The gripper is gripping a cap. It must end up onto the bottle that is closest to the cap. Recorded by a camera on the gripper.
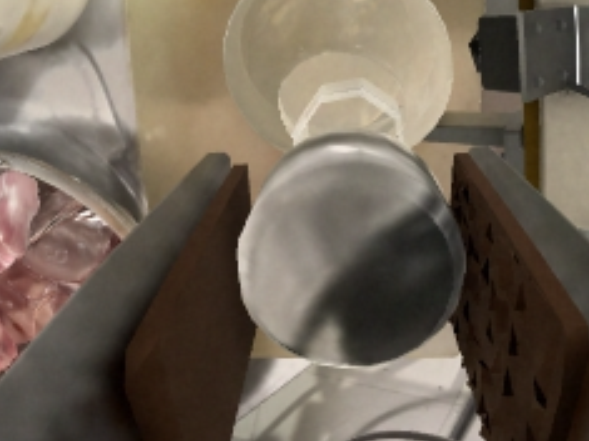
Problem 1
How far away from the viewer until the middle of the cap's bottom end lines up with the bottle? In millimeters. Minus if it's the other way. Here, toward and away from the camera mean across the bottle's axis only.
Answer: -3.4
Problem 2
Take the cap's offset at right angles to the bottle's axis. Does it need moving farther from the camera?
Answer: No.
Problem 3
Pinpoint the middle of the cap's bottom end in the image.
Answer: (350, 221)
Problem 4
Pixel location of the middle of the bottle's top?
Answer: (350, 146)
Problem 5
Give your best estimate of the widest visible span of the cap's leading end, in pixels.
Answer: 190
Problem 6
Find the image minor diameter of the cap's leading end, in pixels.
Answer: 175
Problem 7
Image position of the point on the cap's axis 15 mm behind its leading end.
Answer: (351, 264)
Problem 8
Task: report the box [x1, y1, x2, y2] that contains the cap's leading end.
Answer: [255, 128, 445, 304]
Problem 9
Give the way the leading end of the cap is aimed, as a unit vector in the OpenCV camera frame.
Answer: [-0.01, -0.40, 0.92]
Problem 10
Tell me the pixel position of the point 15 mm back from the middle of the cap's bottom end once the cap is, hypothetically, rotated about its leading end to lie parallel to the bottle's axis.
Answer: (349, 264)
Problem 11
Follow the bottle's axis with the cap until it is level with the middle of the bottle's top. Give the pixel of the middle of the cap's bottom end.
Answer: (352, 162)
